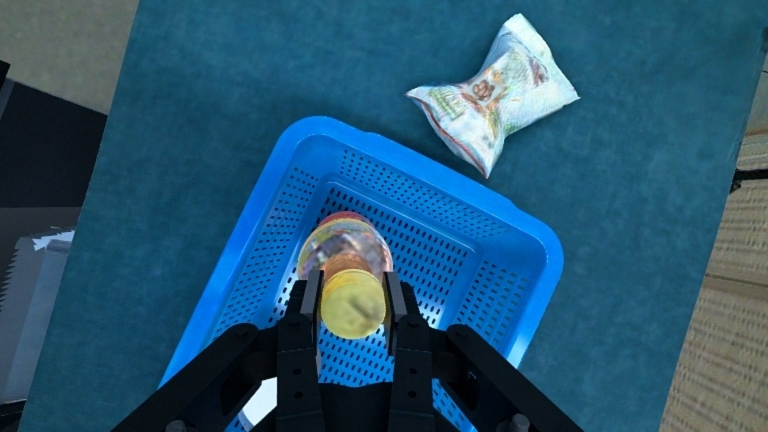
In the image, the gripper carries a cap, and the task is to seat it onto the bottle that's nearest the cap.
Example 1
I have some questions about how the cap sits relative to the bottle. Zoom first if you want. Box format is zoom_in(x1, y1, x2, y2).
zoom_in(290, 250, 400, 360)
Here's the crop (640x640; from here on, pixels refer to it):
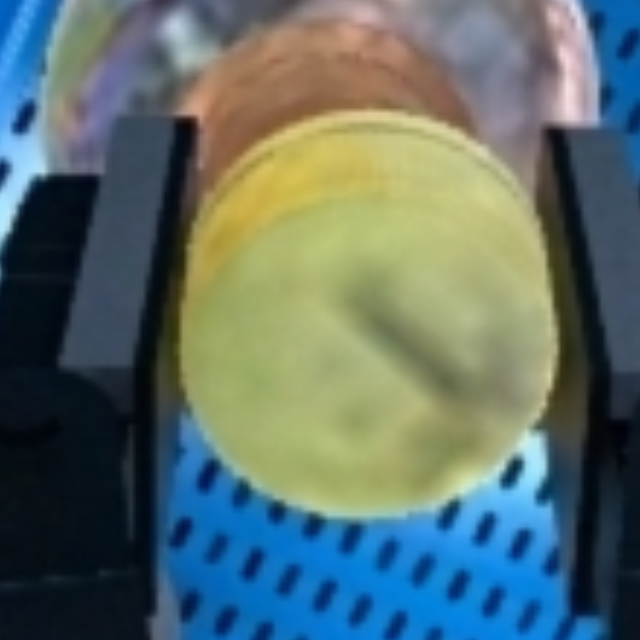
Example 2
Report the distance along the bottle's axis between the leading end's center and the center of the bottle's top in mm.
Unclear from nearly end-on: about 2 to 24 mm. A side view would help.
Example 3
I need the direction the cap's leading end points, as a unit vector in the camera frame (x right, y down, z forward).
[-0.08, -0.26, 0.96]
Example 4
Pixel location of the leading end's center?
(367, 275)
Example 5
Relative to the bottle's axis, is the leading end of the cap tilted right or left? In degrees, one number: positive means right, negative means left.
0
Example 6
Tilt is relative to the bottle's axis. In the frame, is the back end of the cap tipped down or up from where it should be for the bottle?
down
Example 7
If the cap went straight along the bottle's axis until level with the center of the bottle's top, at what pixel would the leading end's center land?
(366, 225)
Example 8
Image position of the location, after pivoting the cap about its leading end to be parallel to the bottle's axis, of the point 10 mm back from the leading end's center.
(367, 306)
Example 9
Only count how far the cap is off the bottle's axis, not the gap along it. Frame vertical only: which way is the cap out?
Toward the bottom
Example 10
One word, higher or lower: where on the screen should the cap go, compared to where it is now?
higher
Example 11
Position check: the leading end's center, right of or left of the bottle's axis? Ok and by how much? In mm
4.1 mm right
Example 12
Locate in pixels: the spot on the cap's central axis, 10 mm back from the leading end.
(367, 334)
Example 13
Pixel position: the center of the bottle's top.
(321, 208)
